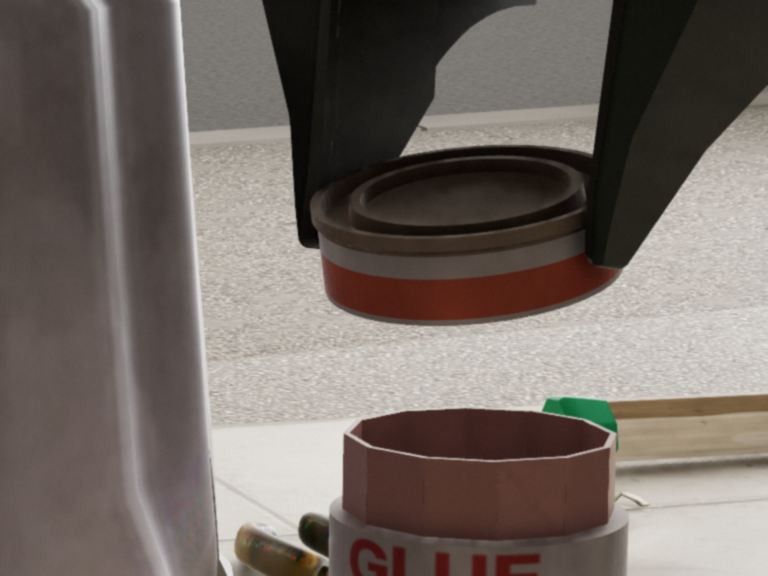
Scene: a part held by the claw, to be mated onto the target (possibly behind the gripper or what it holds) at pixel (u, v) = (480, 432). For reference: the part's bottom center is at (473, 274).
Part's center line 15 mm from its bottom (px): (467, 210)
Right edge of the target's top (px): (617, 436)
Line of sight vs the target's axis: 79°
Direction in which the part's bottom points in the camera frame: [0.10, 0.94, 0.31]
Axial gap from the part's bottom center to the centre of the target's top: 35 mm
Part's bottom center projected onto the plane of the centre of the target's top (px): (470, 426)
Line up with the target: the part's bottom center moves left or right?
Right
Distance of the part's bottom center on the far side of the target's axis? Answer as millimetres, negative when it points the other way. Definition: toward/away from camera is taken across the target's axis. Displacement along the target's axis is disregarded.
7
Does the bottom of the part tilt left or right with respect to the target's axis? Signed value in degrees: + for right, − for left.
7
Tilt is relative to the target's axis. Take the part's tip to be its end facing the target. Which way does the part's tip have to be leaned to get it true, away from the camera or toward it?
Toward
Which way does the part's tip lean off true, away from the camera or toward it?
Away
